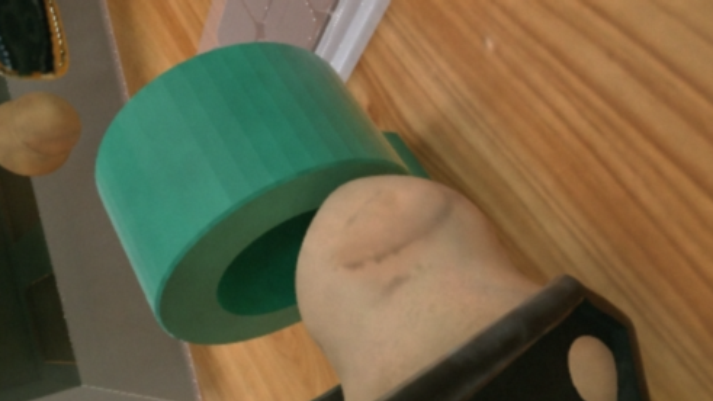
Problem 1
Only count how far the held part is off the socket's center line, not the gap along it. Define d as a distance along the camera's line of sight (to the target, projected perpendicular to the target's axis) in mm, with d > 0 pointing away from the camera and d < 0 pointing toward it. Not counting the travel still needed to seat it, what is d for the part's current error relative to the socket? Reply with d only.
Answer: -16.8

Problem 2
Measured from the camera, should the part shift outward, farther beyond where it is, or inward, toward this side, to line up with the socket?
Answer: Outward

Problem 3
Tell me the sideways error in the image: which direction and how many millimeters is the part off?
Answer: Right, 13.2 mm

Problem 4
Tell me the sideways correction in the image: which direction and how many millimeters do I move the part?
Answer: Left, 13.2 mm

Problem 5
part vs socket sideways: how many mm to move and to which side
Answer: 13.2 mm, left
